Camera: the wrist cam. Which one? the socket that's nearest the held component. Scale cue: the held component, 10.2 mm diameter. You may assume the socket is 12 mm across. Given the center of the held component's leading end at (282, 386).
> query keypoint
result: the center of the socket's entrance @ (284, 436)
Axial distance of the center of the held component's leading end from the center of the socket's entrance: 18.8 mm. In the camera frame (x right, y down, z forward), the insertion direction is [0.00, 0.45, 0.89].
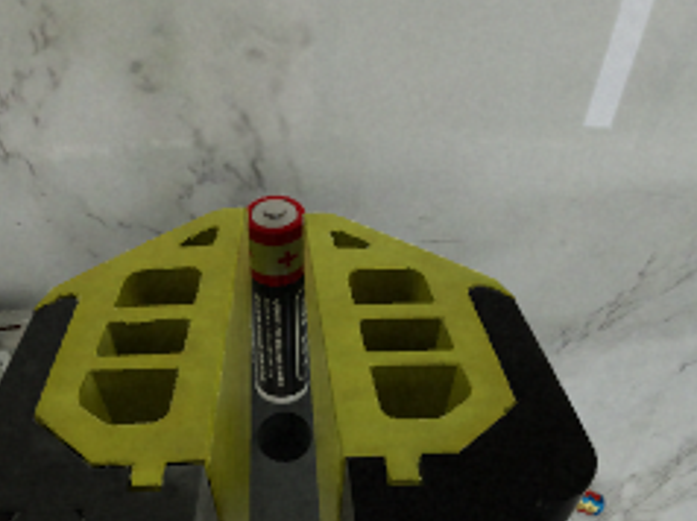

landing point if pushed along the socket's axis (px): (285, 428)
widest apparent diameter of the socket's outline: 56 px
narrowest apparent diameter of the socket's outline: 50 px
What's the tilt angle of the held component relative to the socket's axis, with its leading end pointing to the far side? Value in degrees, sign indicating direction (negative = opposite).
-10
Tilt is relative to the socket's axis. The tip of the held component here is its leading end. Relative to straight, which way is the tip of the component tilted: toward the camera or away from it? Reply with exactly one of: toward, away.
toward
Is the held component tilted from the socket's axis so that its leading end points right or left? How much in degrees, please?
left, 1°
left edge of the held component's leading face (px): (256, 387)
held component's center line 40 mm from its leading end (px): (275, 229)
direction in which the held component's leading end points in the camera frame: [0.00, 0.60, 0.80]
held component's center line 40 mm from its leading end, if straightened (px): (273, 261)
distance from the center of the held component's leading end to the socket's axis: 2.0 mm
